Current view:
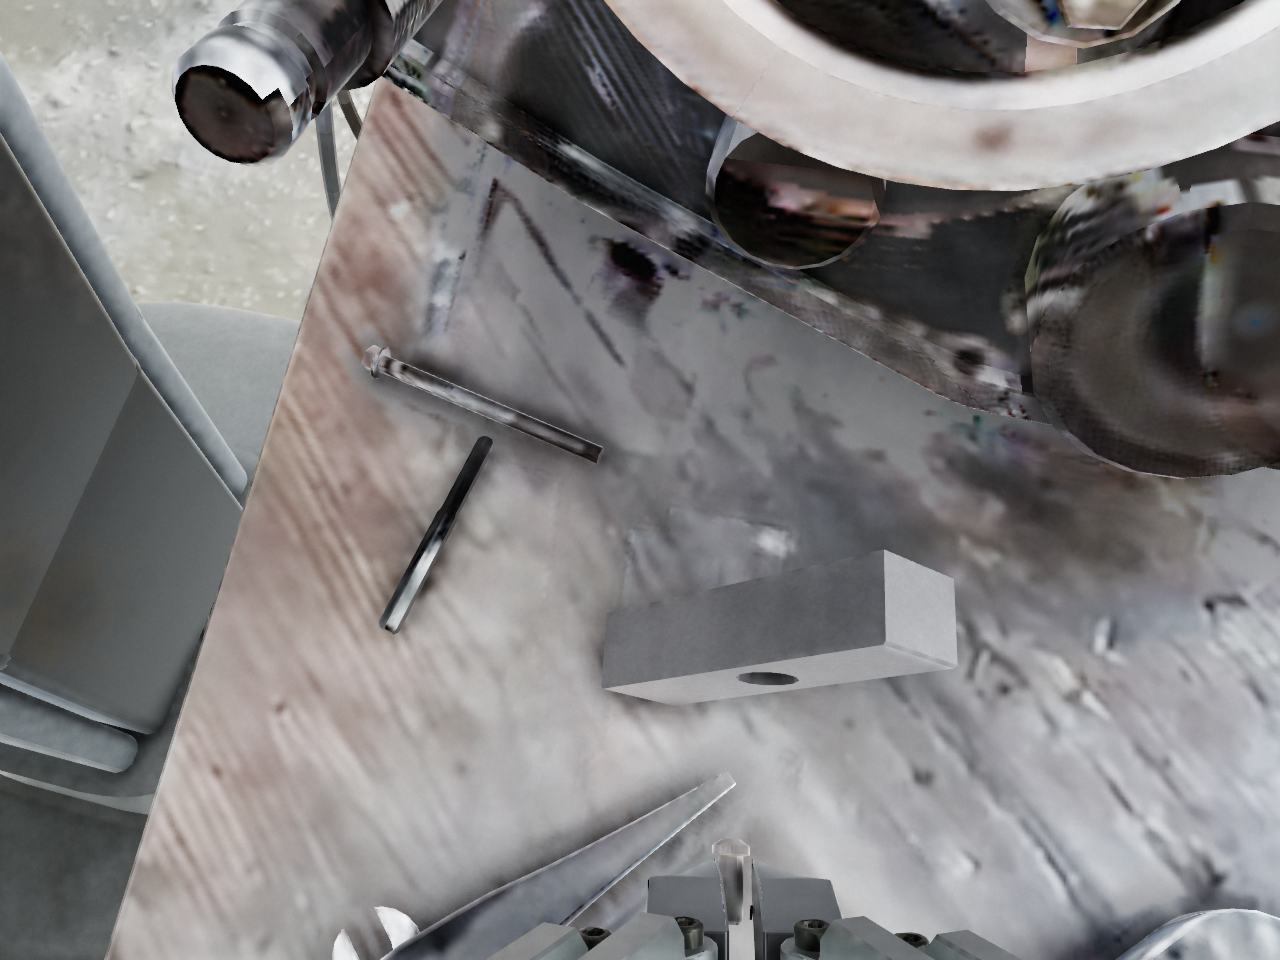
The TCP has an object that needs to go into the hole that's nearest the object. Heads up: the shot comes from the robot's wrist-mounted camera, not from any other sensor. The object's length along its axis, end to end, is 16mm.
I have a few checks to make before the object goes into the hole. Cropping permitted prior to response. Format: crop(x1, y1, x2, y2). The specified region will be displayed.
crop(550, 610, 900, 960)
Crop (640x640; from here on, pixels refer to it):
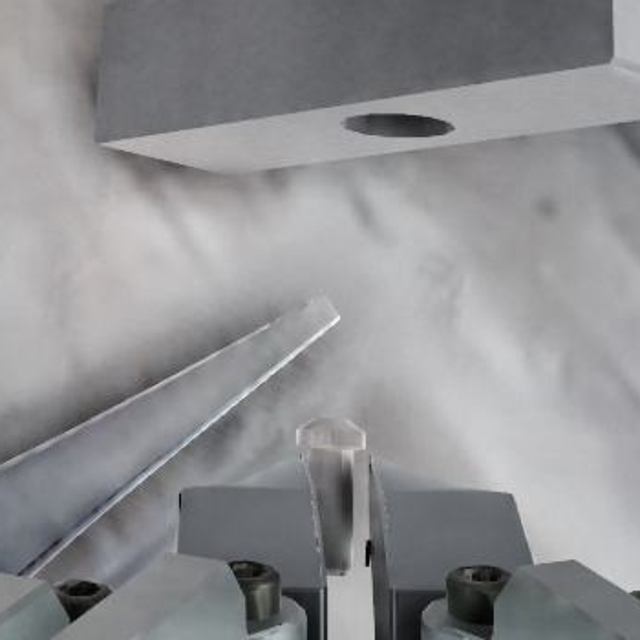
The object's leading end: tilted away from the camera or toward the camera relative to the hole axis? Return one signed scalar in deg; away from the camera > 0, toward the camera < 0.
-1
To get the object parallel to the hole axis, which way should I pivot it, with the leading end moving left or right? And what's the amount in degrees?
1 degree right
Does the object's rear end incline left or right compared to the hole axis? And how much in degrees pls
1 degree right
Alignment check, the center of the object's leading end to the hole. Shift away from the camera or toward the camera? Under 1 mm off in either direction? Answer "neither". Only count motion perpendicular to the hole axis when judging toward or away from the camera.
toward
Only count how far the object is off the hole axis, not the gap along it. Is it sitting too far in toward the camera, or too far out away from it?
Too far out away from it
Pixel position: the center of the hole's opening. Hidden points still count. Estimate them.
[397, 126]
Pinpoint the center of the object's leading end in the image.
[330, 419]
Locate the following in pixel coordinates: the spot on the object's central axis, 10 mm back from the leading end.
[330, 516]
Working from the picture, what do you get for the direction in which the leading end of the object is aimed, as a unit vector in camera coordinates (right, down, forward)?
[0.04, -0.93, 0.36]
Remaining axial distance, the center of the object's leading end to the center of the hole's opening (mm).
32.0 mm
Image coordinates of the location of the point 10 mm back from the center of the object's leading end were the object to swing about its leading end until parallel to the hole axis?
[327, 516]
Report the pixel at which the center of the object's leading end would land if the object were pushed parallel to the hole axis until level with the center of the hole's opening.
[339, 128]
